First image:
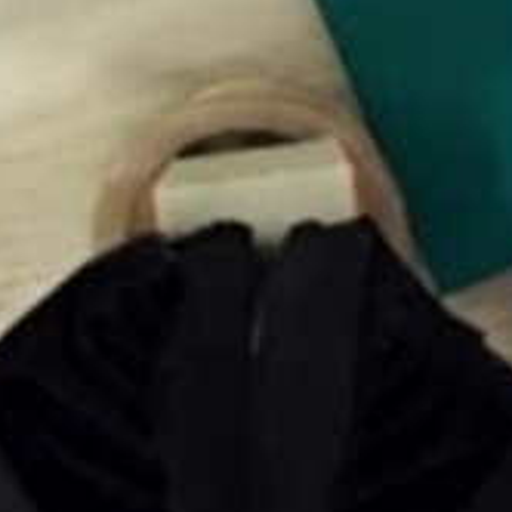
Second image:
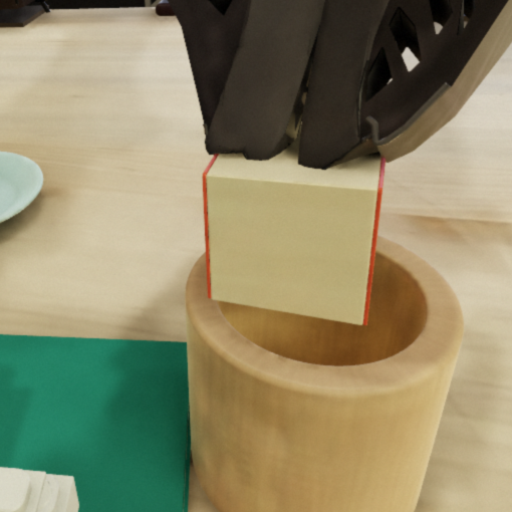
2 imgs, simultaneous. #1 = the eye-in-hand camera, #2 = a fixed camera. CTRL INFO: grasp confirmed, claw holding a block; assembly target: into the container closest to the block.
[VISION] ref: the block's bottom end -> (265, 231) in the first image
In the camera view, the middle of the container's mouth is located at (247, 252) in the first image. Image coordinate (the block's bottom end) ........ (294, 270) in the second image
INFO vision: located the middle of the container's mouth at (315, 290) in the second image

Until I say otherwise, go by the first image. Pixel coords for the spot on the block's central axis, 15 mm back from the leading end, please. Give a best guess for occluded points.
(265, 252)

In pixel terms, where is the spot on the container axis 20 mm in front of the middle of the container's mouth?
(240, 278)

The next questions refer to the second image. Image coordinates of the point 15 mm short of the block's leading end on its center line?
(297, 209)

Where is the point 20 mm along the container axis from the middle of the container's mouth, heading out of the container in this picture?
(323, 215)

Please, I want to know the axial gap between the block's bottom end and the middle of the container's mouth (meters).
0.008

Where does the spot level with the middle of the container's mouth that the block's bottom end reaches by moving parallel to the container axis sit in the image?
(292, 300)

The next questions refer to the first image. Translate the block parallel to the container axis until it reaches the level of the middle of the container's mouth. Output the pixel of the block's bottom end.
(267, 222)

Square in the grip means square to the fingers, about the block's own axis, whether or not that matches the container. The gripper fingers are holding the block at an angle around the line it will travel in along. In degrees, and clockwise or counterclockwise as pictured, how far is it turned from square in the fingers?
10 degrees, counterclockwise

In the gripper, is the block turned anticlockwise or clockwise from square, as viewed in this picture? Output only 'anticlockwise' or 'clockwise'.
anticlockwise

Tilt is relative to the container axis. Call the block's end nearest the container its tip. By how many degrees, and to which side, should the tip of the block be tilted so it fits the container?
2° to the right

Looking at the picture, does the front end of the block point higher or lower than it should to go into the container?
higher

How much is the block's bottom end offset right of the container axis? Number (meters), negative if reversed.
+0.004

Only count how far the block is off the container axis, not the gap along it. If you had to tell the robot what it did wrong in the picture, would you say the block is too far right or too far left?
I'd say it's too far right.

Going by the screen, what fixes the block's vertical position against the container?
Bring it lower

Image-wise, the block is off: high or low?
High

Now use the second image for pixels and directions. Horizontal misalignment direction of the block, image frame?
left

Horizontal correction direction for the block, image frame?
right
